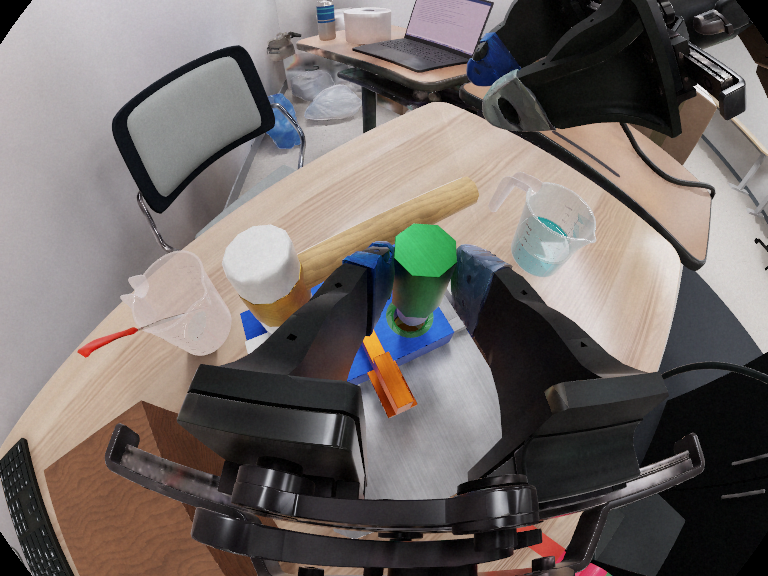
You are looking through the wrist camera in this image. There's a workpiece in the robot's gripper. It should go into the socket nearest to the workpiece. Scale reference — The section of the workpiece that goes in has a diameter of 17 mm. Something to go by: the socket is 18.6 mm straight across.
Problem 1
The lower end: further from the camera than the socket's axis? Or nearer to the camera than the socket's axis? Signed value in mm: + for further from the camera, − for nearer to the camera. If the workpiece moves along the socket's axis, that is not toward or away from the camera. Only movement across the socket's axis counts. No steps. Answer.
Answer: -3.1
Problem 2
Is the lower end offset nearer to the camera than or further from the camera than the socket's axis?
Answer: nearer
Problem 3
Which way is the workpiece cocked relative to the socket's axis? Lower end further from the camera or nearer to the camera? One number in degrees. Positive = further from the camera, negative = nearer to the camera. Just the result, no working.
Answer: 6
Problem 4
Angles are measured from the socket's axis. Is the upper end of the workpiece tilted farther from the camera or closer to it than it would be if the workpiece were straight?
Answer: closer
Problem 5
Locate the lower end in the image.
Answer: (412, 313)
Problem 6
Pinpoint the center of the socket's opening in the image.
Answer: (409, 315)
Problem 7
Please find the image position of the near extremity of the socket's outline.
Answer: (407, 331)
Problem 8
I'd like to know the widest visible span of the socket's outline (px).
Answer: 35
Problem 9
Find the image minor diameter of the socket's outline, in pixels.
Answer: 31
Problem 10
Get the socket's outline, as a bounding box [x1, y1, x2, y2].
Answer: [392, 300, 427, 331]
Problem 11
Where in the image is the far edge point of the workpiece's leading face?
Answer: (414, 300)
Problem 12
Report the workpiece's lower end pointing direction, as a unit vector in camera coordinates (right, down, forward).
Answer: [0.01, 0.43, 0.90]
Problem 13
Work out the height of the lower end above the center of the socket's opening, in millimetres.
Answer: 9.8
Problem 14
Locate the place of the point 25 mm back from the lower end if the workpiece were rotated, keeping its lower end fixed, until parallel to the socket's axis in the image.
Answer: (416, 289)
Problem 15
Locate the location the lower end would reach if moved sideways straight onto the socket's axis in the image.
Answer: (411, 307)
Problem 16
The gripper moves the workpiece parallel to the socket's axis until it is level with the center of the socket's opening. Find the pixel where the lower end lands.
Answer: (411, 321)
